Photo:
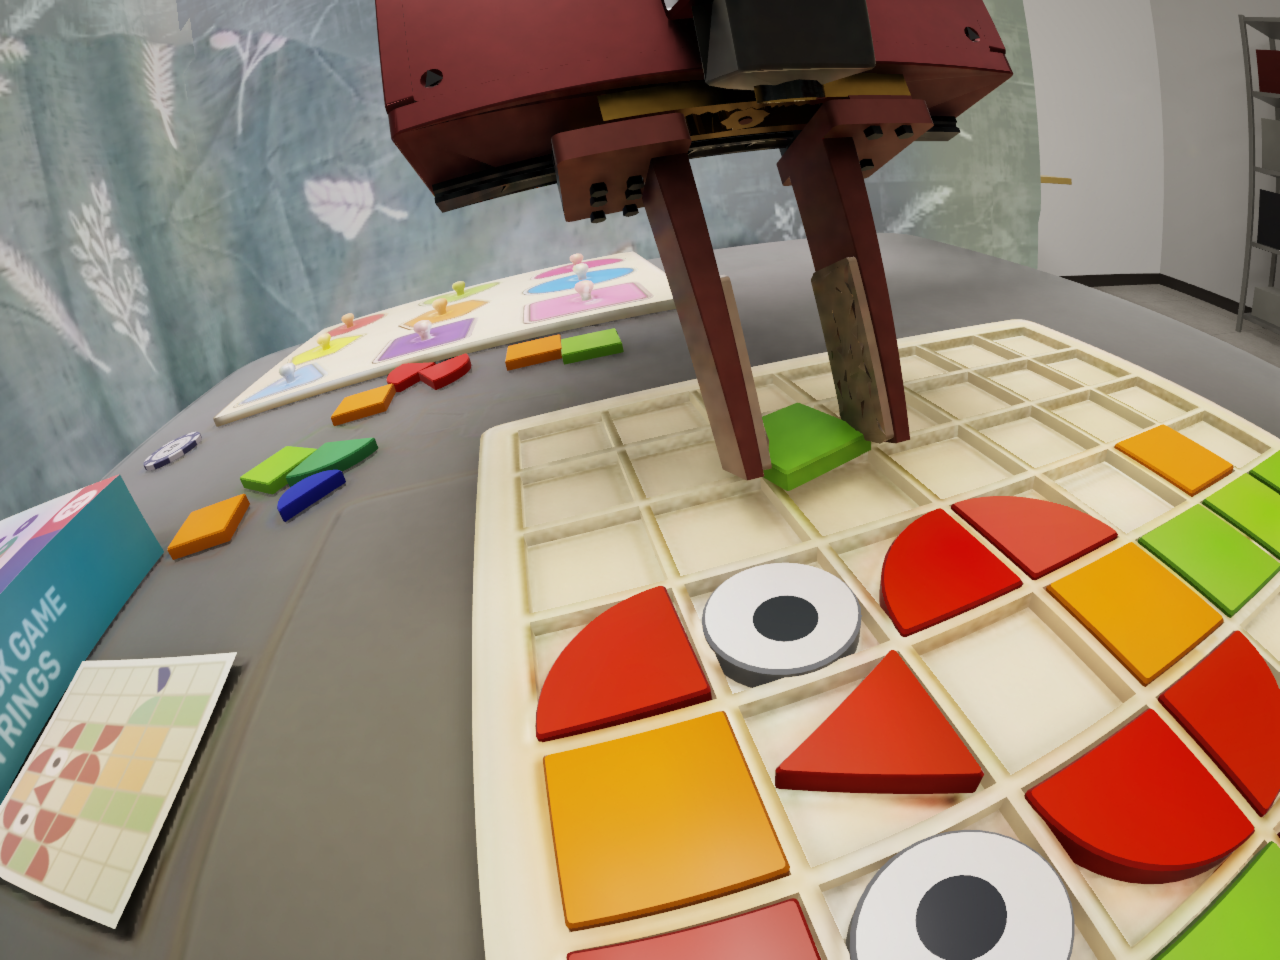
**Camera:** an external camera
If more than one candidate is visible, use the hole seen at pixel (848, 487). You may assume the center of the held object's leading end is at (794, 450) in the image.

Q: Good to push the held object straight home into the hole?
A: Not yet. Twist the held object 16 degrees clockwise, as seen from its tail end. Shift the held object 12.2 mm right and 13.8 mm towards the camera. Then guide it straight in.
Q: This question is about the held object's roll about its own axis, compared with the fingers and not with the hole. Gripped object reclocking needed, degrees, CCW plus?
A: -19°
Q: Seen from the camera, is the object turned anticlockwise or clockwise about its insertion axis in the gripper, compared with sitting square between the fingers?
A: Anticlockwise
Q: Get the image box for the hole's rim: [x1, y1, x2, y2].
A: [769, 447, 933, 537]
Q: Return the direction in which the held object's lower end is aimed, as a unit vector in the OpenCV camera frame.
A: [0.18, 0.86, 0.48]
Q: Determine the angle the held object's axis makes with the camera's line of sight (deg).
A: 62
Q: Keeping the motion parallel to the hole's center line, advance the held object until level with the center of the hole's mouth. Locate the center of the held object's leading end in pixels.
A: (794, 456)
